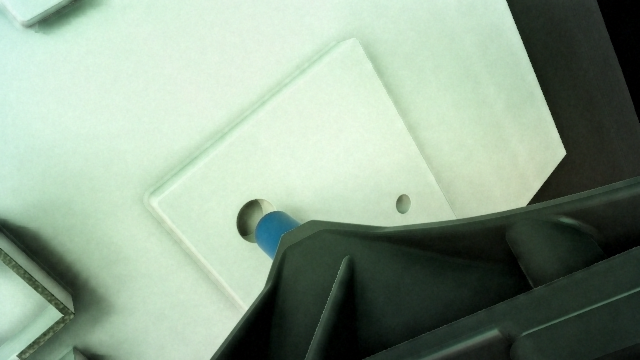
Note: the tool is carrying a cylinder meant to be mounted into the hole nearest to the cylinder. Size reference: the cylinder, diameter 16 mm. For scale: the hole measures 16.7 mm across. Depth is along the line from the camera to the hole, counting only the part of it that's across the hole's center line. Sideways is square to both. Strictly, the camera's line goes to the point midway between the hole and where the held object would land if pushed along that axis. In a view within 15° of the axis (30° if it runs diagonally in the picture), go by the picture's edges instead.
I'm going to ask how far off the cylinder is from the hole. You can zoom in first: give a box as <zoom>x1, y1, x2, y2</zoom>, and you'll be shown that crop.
<zoom>220, 190, 320, 290</zoom>
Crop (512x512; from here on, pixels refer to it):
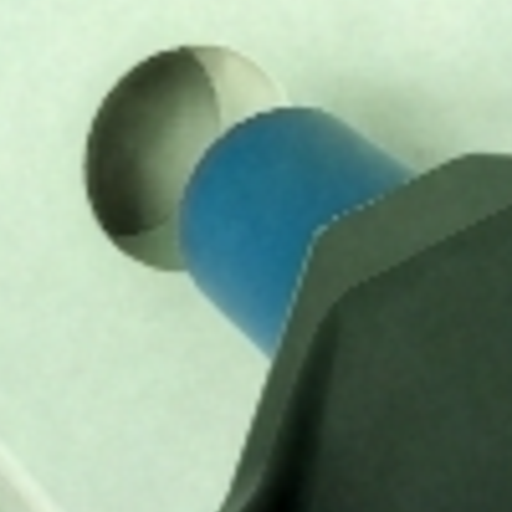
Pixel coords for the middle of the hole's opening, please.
[194, 158]
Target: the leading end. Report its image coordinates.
[281, 213]
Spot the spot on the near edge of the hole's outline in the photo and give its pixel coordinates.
[94, 120]
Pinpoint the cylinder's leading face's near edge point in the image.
[185, 176]
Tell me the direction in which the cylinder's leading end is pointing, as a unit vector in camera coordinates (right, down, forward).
[-0.45, -0.19, 0.87]
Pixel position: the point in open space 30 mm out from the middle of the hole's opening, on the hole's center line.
[387, 231]
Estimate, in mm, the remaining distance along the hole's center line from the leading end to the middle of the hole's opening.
9.1 mm
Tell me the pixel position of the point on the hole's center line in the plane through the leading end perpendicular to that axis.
[246, 178]
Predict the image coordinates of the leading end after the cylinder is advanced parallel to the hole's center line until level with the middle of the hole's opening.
[228, 192]
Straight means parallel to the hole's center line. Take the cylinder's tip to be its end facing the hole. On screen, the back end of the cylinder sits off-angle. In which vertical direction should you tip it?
Up
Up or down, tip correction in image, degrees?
Down 8°
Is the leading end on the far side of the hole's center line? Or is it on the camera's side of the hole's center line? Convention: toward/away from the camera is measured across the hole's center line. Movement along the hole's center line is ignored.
Far side
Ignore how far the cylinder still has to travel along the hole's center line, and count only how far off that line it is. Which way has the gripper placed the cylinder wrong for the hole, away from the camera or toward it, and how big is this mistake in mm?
Away from the camera, 3.7 mm.
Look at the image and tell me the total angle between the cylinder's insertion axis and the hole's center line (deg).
8
